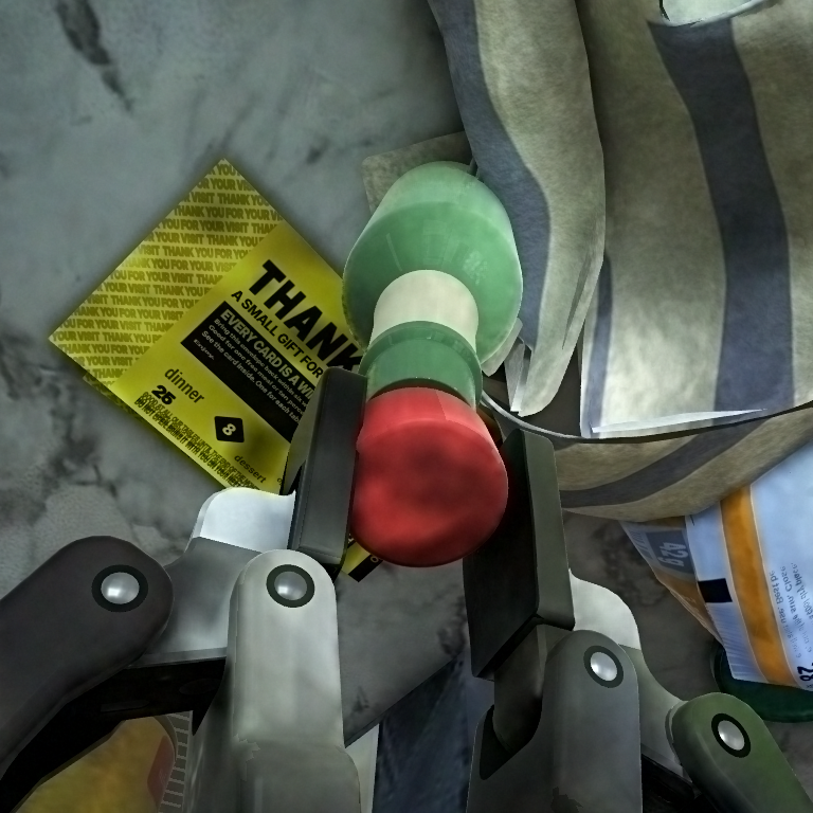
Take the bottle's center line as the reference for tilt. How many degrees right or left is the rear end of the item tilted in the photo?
7° right.
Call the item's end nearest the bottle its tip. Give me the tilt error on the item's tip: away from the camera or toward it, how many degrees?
Away from the camera, 5°
